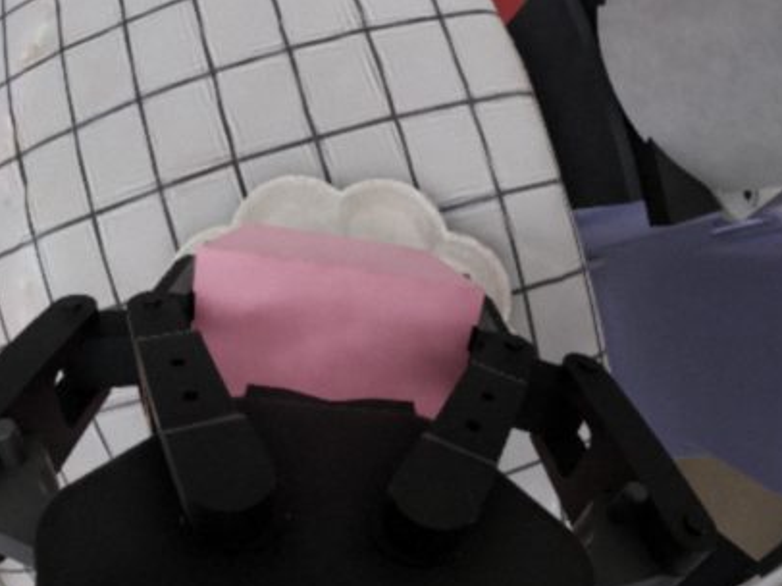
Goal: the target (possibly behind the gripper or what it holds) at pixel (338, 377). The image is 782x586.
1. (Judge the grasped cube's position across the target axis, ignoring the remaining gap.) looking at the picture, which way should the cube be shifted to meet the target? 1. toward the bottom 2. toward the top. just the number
1

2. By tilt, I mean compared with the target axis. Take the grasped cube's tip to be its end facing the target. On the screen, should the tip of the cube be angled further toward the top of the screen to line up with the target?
No

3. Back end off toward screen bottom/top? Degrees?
Toward screen bottom, 7°

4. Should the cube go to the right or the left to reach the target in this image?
The right

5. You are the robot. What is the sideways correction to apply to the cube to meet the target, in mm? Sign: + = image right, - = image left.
+6 mm

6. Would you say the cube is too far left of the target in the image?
Yes
